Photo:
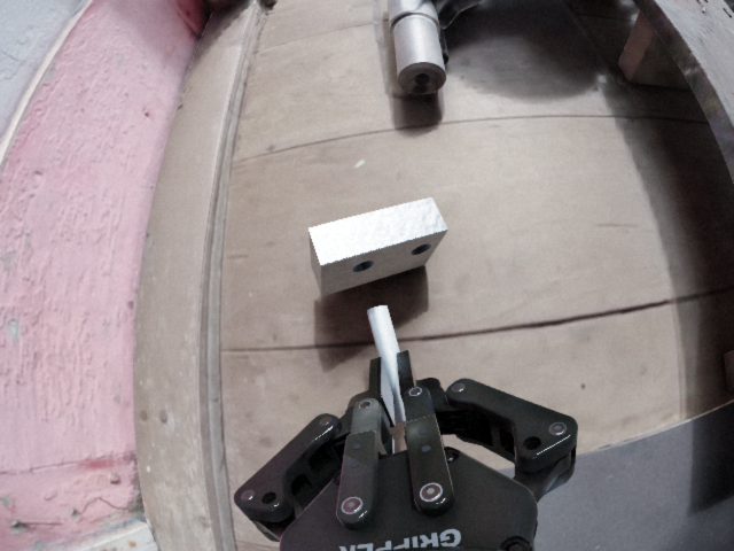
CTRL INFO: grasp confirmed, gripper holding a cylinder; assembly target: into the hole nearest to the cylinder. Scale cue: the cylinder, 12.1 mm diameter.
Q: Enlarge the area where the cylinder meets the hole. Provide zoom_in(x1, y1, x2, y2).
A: zoom_in(290, 240, 460, 410)
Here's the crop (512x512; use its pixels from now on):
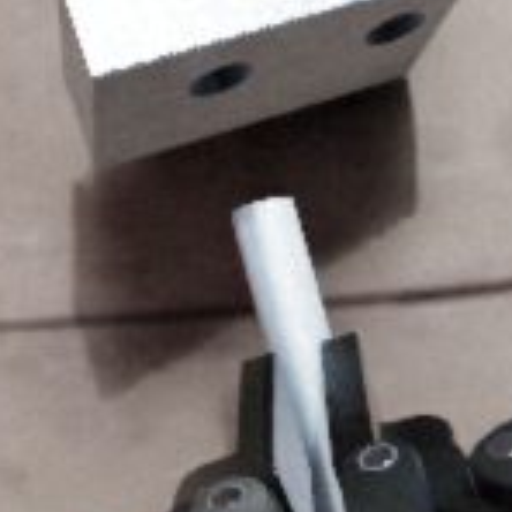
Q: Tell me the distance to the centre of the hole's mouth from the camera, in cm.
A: 20.9 cm
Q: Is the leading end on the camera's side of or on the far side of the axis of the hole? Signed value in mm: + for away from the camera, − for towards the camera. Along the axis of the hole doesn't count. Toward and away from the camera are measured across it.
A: 0
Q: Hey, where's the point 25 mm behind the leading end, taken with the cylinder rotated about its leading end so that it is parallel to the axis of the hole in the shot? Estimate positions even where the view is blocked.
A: (308, 327)
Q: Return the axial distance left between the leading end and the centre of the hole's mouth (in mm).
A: 27
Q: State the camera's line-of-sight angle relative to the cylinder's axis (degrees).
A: 80
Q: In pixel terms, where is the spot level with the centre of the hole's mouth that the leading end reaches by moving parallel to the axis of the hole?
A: (214, 83)
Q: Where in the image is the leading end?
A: (261, 206)
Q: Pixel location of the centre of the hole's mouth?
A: (221, 80)
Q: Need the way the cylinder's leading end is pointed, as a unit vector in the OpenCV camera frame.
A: [-0.25, -0.93, 0.28]
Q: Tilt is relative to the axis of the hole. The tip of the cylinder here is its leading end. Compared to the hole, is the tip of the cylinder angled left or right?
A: Right.
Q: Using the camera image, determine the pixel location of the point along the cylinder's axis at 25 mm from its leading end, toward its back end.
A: (296, 332)
